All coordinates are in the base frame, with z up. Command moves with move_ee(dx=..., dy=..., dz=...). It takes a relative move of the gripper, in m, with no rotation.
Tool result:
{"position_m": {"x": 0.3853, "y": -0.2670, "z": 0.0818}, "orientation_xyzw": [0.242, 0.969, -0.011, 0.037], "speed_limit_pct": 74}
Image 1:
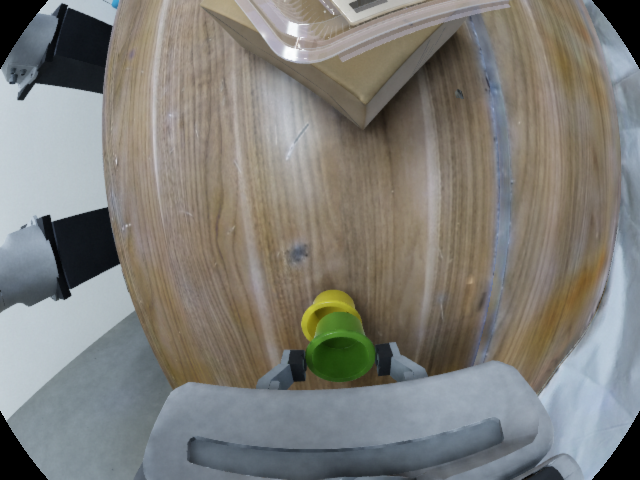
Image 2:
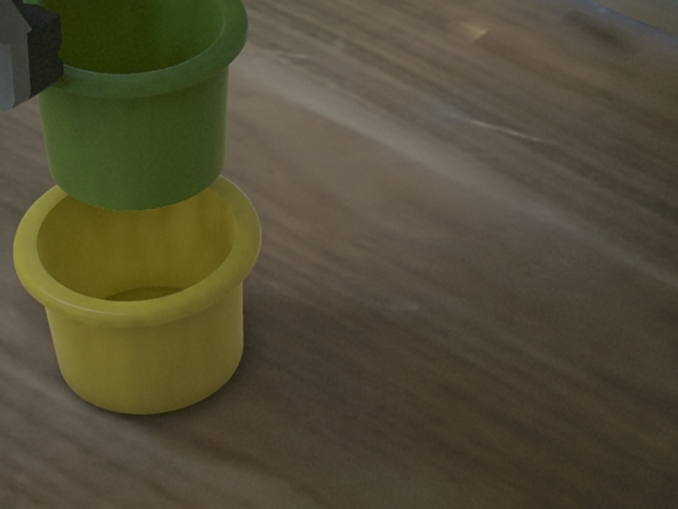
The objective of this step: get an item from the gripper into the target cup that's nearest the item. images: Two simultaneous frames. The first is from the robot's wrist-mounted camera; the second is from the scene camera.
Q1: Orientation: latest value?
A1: [0.242, 0.969, -0.011, 0.037]
